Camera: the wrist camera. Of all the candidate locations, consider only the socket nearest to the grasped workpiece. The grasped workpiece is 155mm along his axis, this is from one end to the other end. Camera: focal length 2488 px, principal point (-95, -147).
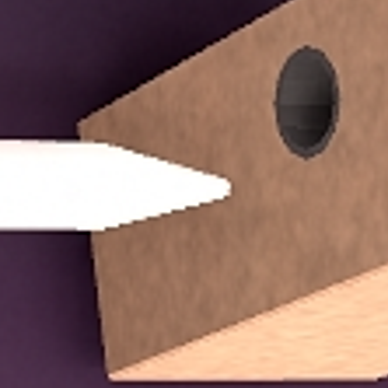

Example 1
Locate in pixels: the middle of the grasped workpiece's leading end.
(227, 187)
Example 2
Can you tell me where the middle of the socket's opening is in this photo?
(306, 102)
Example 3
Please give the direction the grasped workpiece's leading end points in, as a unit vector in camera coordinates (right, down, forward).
[0.90, 0.07, 0.42]
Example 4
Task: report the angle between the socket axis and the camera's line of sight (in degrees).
54.9 degrees
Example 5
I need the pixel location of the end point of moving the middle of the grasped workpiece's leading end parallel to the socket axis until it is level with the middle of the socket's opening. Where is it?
(307, 190)
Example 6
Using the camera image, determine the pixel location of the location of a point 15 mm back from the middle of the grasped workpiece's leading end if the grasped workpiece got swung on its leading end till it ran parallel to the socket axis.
(103, 183)
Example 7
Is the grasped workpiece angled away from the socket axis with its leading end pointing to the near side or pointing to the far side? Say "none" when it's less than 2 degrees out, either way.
none
